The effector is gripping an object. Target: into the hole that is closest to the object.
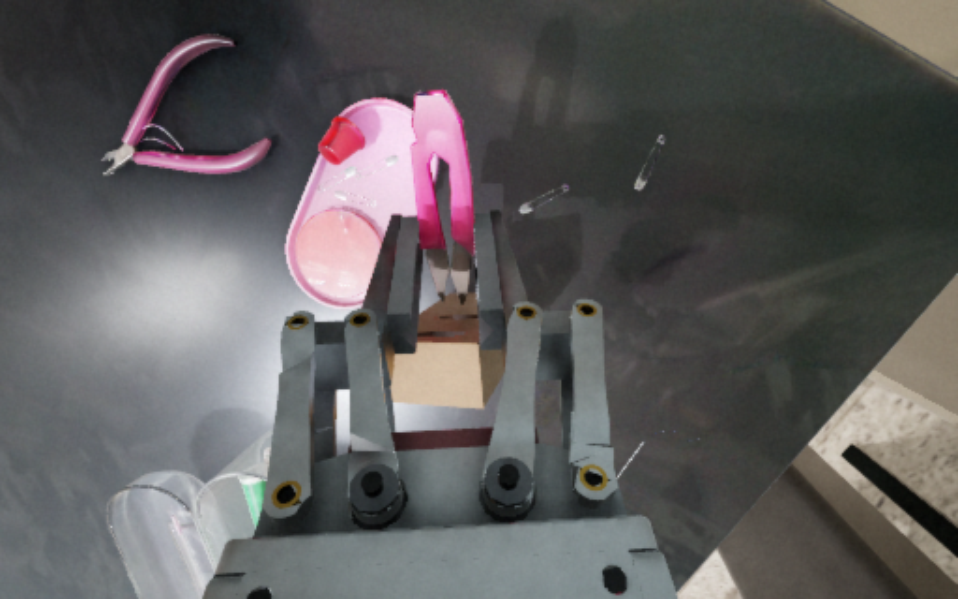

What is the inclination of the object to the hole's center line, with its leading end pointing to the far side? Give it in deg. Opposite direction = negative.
26
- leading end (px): (453, 305)
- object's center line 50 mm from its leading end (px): (444, 212)
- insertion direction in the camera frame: [0.08, 0.97, 0.23]
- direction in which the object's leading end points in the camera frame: [0.03, 0.77, 0.64]
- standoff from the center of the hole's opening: 5.5 mm
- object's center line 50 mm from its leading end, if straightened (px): (443, 199)
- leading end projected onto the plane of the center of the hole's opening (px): (454, 316)
